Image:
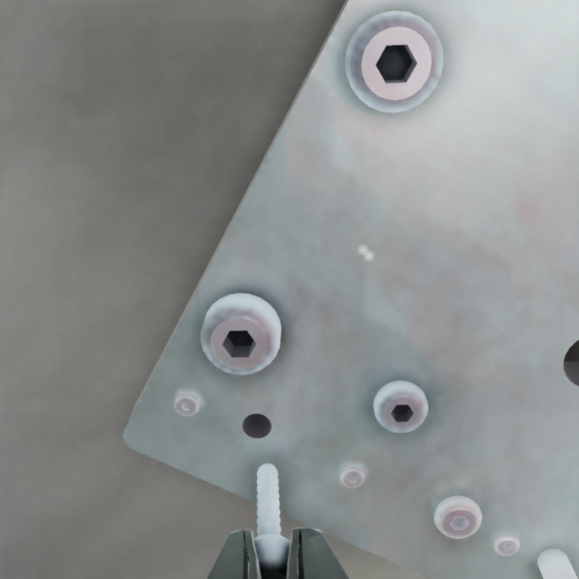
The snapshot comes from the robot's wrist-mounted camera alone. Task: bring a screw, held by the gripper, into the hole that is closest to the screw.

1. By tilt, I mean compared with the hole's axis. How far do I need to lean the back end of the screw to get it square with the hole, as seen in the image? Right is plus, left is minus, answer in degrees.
-4°

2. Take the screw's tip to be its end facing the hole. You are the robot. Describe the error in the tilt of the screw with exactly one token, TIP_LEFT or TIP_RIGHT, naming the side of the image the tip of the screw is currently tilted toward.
TIP_LEFT

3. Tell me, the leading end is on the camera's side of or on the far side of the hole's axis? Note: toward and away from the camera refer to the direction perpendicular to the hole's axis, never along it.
Far side

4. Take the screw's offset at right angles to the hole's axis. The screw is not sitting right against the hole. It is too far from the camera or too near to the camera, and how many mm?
Too far from the camera, by 7.2 mm.

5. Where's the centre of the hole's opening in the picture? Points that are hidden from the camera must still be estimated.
(256, 426)

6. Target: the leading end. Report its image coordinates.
(267, 470)

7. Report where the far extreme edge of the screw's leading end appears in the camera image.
(266, 479)

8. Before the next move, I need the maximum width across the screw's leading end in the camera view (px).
21 px

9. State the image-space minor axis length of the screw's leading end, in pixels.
18 px

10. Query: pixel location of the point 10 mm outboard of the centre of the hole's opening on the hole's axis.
(252, 462)

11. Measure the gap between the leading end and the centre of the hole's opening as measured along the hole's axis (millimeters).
2.4 mm

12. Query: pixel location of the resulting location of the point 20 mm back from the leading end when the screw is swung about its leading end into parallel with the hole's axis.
(259, 558)

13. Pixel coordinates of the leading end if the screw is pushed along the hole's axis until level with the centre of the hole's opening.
(268, 462)
